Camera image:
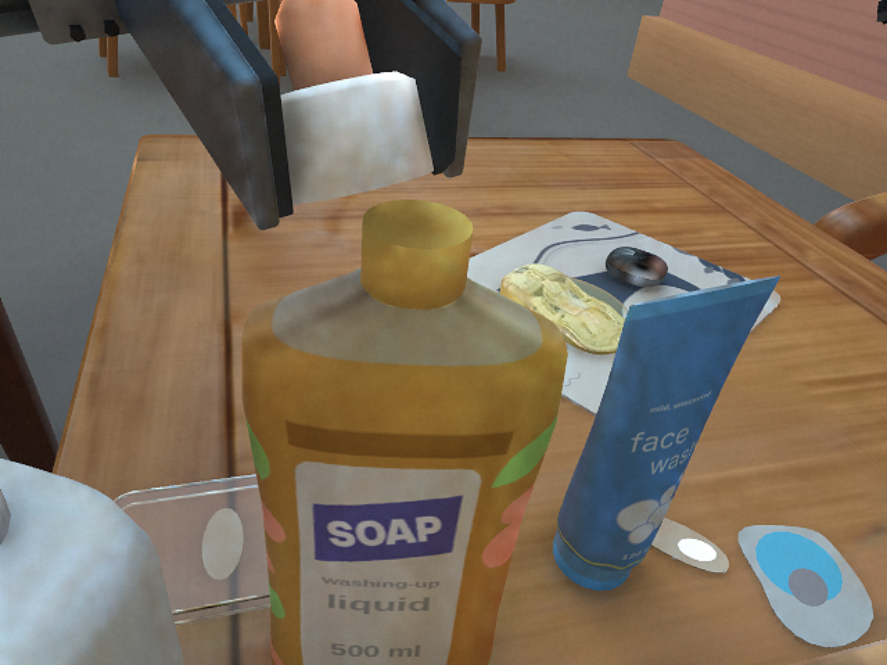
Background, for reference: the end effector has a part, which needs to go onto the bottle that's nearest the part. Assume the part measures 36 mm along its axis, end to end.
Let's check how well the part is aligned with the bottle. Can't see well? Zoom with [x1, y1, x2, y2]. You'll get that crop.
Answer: [150, 0, 630, 480]
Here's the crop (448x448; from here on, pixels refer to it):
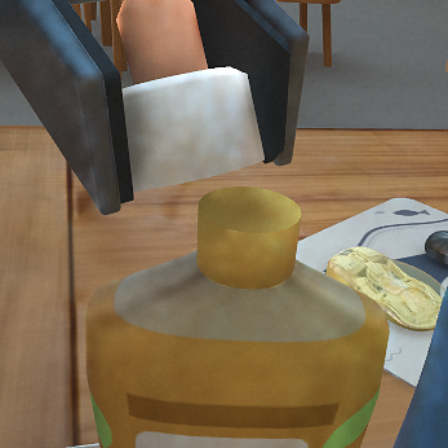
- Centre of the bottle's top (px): (250, 208)
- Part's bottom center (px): (195, 173)
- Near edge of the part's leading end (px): (183, 183)
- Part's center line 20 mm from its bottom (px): (170, 76)
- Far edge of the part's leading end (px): (204, 166)
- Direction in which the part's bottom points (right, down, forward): [0.21, 0.92, 0.32]
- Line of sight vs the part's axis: 85°
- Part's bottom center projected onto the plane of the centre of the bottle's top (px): (193, 222)
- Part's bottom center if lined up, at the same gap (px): (254, 162)
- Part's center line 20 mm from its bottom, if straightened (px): (197, 77)

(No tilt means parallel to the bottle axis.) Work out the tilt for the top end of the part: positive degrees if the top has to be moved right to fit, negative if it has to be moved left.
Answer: +17°

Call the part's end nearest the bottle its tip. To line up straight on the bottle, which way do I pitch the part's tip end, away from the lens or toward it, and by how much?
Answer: Away from the lens, 17°

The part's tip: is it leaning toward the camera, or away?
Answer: toward

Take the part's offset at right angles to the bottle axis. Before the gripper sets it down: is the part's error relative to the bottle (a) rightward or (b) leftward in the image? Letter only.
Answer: b

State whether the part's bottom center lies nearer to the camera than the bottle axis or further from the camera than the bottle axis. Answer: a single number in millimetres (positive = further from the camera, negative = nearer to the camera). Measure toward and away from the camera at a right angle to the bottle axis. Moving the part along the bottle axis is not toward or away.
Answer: -9.3

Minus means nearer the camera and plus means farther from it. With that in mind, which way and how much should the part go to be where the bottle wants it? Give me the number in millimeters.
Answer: +9.3 mm
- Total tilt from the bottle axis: 24°
